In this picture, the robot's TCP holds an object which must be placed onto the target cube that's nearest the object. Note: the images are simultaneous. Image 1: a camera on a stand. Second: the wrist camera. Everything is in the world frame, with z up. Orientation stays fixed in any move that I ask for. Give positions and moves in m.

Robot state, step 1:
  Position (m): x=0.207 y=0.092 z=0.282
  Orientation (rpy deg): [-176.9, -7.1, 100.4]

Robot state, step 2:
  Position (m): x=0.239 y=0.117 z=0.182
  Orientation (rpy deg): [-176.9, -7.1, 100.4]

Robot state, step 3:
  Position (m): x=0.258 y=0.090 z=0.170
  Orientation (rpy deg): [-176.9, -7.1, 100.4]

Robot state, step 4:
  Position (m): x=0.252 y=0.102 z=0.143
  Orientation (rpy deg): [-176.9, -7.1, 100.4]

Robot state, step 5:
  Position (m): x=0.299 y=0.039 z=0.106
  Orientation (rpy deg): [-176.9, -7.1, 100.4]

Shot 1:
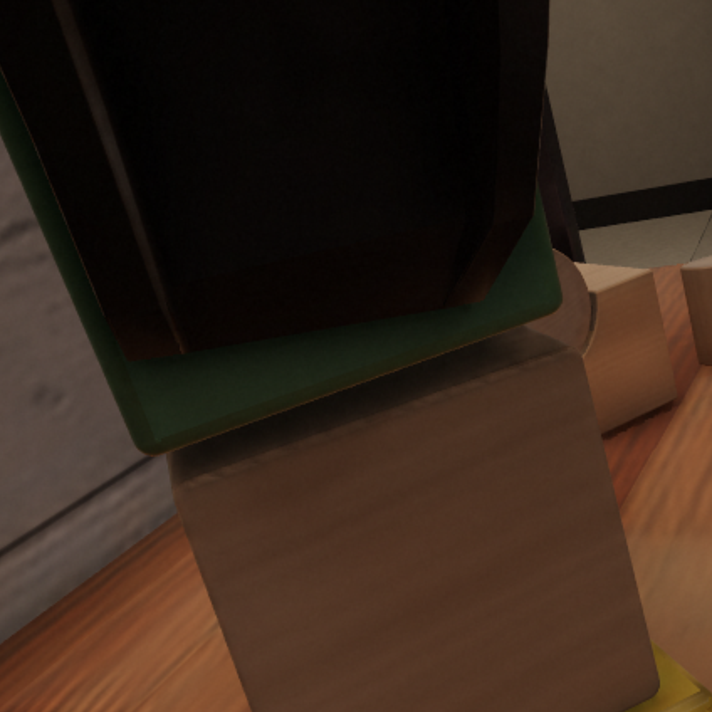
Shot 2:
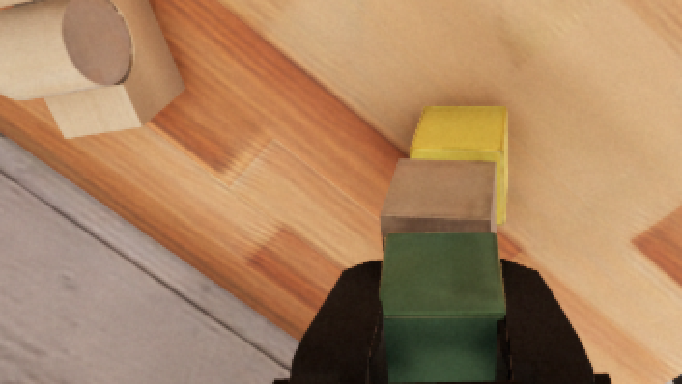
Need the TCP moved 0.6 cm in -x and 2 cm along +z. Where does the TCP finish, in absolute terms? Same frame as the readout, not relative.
x=0.293 y=0.039 z=0.126
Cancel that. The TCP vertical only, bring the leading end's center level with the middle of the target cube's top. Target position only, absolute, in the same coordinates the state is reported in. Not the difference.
x=0.299 y=0.039 z=0.102
